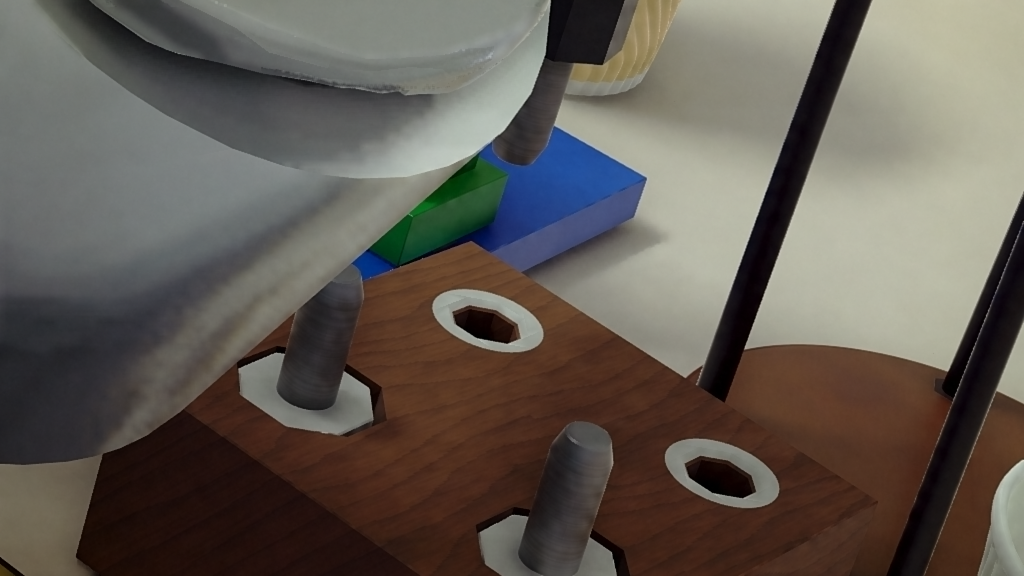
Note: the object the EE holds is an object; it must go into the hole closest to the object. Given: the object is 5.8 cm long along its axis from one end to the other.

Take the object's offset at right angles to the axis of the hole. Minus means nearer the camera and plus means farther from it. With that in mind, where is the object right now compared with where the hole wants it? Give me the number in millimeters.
+3.1 mm
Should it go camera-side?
Yes.
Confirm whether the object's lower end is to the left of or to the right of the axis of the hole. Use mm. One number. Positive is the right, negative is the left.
-4.6
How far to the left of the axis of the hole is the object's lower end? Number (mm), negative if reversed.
4.6
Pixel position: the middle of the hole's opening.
[488, 320]
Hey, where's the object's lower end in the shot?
[512, 156]
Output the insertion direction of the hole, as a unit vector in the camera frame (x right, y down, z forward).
[-0.27, 0.84, 0.46]
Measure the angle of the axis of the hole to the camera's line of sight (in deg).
61.7°
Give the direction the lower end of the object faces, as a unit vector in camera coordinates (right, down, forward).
[-0.28, 0.84, 0.46]
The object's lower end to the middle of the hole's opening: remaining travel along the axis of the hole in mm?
30.2 mm
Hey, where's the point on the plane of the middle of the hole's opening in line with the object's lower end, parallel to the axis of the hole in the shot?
[465, 304]
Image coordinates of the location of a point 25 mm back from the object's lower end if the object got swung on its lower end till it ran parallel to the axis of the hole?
[553, 27]
